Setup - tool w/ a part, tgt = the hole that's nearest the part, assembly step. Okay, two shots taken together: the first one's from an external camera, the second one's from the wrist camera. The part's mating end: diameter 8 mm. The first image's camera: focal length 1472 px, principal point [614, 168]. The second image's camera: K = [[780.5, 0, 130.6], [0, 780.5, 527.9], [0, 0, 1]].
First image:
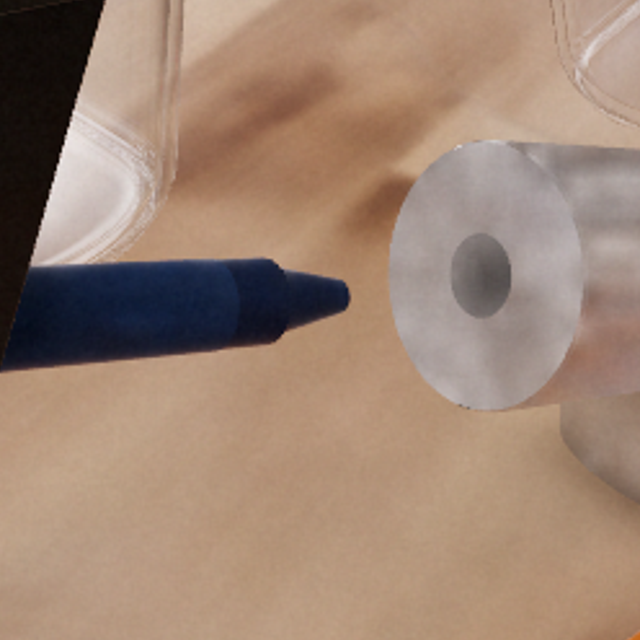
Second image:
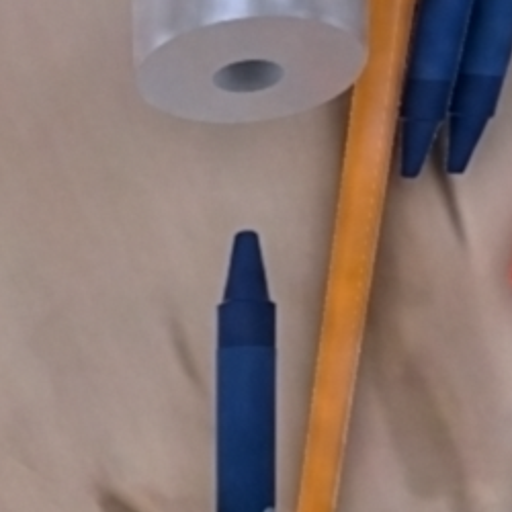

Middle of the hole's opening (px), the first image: [480, 275]
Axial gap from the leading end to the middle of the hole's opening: 18.4 mm
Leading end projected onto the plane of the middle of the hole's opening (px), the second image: [245, 82]
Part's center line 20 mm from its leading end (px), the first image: [161, 308]
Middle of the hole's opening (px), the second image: [248, 76]
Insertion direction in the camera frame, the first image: [0.62, 0.03, 0.78]
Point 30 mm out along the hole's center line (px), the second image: [249, 320]
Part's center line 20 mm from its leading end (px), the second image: [245, 387]
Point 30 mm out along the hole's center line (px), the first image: [249, 285]
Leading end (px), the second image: [246, 231]
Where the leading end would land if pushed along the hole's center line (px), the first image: [474, 289]
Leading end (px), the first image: [342, 296]
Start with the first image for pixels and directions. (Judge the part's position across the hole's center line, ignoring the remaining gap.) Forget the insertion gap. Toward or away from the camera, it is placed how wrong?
Too far away from the camera
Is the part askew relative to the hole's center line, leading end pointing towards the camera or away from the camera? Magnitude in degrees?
1° towards
